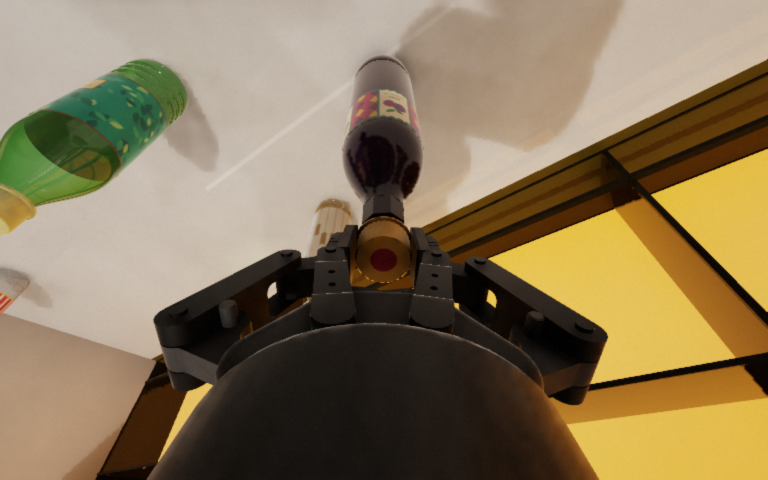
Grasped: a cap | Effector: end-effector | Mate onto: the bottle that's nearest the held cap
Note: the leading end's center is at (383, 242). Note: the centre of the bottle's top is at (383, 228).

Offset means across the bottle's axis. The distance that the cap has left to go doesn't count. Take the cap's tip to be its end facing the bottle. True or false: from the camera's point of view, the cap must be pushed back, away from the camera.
False
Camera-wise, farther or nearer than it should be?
Farther
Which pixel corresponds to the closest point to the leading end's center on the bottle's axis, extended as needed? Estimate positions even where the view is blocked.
(383, 237)
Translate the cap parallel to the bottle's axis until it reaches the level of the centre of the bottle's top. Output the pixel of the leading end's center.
(383, 233)
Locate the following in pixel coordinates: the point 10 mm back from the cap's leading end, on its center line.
(383, 250)
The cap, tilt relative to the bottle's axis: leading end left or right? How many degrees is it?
0.2 deg left
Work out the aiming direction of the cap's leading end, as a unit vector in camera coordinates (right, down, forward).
[0.00, -0.45, 0.89]
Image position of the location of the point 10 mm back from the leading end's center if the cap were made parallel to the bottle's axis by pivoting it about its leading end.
(383, 255)
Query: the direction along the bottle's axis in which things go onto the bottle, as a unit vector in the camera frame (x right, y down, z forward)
[0.00, -0.72, 0.69]
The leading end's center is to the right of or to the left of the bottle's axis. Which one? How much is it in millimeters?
0.1 mm left
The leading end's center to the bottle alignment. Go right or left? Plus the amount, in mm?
0.1 mm right
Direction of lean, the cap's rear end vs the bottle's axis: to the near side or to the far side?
Near side
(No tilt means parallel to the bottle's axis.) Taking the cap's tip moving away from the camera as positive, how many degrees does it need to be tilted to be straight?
-19.6°
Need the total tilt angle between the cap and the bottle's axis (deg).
19.6
